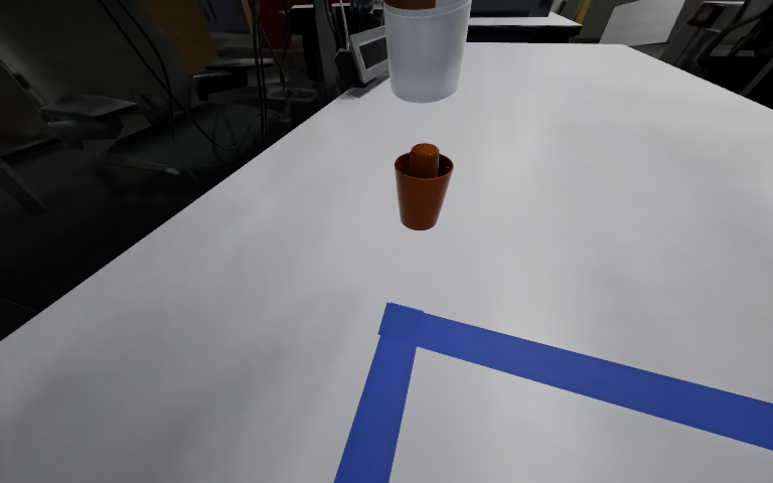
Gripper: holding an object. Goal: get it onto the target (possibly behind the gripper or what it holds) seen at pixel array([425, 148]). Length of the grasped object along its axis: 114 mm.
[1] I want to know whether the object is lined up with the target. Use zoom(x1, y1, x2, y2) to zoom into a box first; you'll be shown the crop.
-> zoom(340, 0, 550, 210)
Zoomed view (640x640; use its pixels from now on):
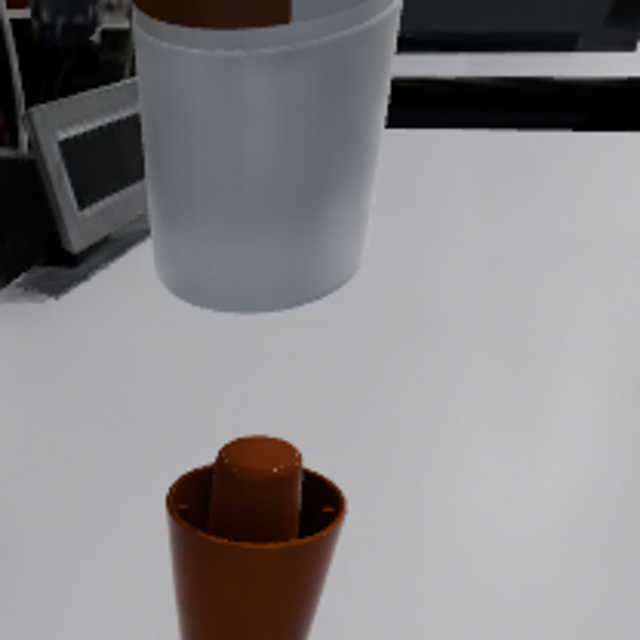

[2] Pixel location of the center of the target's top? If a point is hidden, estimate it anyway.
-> [260, 451]

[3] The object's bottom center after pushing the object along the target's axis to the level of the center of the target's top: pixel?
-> [243, 451]

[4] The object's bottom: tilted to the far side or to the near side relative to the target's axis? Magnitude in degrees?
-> Far side, 14.4°

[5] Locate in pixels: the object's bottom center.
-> [258, 255]

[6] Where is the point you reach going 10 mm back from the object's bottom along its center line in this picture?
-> [261, 112]

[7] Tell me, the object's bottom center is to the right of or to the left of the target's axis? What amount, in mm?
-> Left, 1.7 mm

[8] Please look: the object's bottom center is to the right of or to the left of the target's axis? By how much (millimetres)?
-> Left, 1.7 mm

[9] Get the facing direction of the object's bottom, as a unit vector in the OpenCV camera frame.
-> [0.11, 0.50, 0.86]
